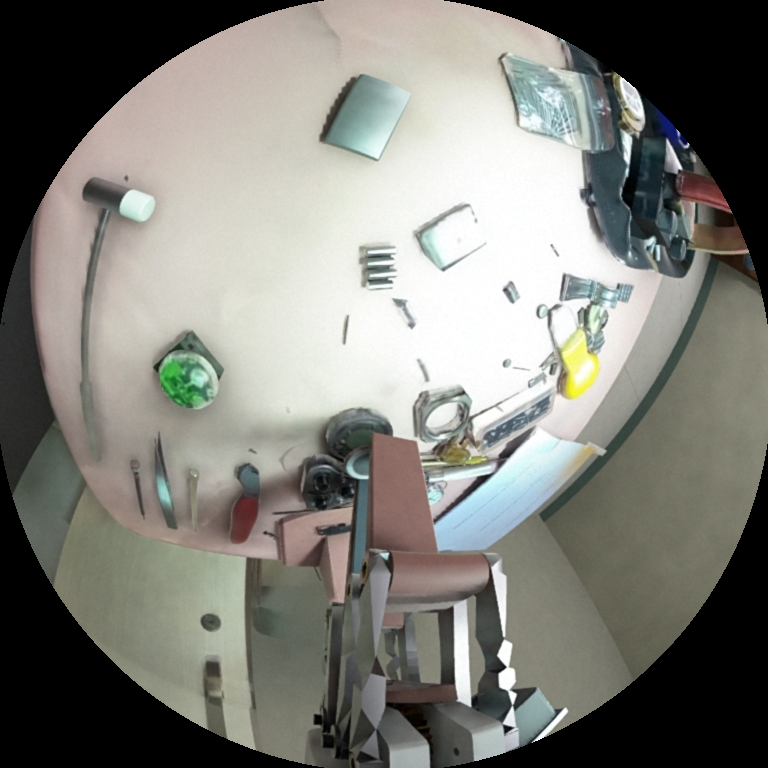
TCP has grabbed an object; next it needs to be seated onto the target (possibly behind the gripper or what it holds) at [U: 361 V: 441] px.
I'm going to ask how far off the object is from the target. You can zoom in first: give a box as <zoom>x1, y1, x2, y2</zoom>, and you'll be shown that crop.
<zoom>280, 380, 400, 500</zoom>
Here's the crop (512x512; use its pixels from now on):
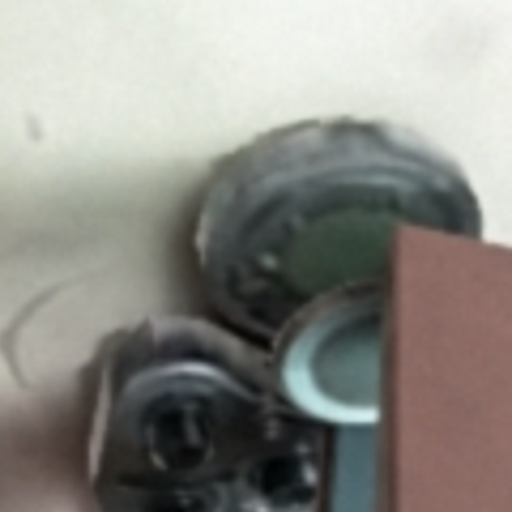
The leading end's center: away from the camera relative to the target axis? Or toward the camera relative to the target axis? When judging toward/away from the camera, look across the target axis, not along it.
Away
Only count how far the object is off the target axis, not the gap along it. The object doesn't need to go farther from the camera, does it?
No, it doesn't.
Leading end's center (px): (376,343)
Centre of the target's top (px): (348,261)
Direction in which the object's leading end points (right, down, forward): [-0.24, -0.55, 0.80]
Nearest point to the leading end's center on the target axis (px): (366,322)
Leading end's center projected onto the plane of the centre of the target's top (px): (358,283)
